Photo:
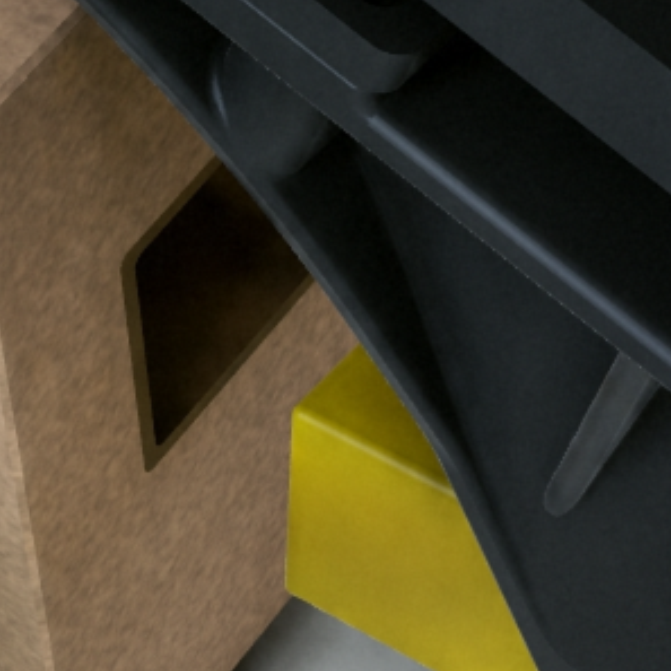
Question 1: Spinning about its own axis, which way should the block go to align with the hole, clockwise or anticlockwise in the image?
It should go anticlockwise.
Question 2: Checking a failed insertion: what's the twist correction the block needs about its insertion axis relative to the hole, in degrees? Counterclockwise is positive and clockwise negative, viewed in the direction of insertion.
8°
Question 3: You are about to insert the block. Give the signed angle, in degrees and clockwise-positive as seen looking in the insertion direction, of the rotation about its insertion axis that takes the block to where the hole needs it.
-8°
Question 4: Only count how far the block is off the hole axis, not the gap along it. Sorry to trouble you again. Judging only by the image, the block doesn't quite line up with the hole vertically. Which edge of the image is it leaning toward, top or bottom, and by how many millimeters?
Bottom, 9.4 mm
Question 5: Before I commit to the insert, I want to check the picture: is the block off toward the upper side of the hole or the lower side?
It's off toward the lower side in the picture.
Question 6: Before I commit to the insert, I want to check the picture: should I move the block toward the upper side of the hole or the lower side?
Move it toward the upper side in the picture.
